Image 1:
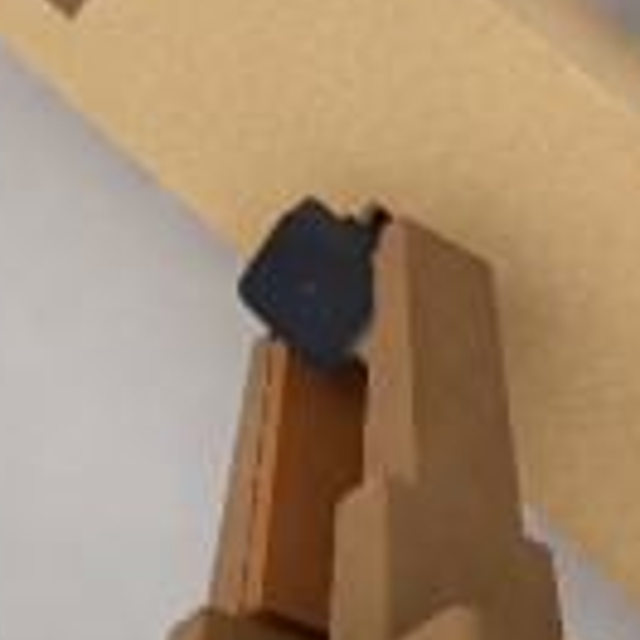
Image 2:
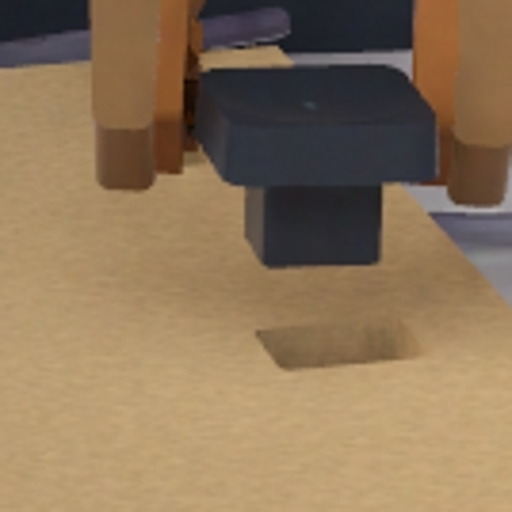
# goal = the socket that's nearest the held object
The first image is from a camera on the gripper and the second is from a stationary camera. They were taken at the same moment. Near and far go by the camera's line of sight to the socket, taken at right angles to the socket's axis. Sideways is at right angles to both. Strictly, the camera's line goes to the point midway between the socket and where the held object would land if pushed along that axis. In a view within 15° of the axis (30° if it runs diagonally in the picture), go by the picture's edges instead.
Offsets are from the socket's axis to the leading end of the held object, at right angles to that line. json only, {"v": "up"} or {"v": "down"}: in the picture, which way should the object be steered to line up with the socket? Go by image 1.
{"v": "down"}

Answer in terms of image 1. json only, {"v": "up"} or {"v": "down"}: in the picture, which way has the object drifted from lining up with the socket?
{"v": "up"}

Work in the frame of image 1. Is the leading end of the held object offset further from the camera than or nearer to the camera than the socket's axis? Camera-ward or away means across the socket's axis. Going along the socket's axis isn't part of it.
Nearer

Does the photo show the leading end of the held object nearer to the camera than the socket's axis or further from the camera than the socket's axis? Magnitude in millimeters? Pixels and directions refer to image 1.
Nearer, 2 mm

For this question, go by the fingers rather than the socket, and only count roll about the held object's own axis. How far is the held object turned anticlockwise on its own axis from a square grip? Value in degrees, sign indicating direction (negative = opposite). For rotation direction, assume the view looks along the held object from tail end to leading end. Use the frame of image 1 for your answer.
11.9

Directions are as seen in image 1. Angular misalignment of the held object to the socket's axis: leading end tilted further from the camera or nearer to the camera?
Nearer

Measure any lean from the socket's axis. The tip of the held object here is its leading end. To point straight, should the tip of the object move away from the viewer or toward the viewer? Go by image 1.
away
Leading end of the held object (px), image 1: [356, 258]
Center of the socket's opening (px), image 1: [382, 255]
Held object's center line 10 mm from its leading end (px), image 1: [313, 288]
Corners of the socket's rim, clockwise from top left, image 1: [371, 198], [435, 252], [392, 313], [330, 258]
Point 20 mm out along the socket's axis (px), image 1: [309, 315]
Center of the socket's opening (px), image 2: [340, 343]
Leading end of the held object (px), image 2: [311, 248]
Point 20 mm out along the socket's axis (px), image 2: [331, 77]
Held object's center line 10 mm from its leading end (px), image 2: [316, 115]
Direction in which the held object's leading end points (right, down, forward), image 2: [-0.05, 0.96, 0.27]
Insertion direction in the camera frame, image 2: [0.01, 0.97, 0.24]
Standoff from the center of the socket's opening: 8 mm
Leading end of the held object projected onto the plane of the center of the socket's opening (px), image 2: [315, 351]
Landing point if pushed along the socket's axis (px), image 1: [382, 237]

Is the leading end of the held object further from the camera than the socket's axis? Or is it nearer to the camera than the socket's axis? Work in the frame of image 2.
Nearer

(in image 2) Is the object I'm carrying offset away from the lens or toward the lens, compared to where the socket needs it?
It's offset toward the lens.
